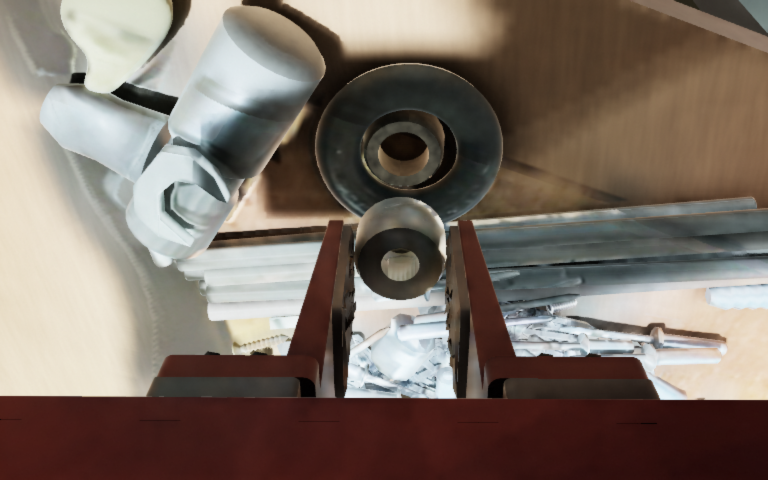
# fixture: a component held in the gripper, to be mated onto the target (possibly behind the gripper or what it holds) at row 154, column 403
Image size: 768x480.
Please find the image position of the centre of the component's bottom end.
(400, 236)

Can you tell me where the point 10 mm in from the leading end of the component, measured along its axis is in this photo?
(400, 256)

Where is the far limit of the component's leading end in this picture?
(399, 274)

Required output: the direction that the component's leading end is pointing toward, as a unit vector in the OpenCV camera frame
[0.03, -0.49, 0.87]

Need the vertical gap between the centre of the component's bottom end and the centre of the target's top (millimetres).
26 mm

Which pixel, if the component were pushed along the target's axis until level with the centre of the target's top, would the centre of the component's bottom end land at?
(402, 182)

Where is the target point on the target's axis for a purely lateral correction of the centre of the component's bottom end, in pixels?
(401, 207)

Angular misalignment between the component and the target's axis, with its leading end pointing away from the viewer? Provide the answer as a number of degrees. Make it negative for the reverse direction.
7.4

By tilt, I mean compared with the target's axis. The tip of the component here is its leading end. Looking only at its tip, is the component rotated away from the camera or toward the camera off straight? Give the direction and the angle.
Away from the camera, 7.4°

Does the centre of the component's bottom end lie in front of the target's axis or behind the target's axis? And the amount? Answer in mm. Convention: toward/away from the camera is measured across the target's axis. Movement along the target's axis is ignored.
behind, 9 mm
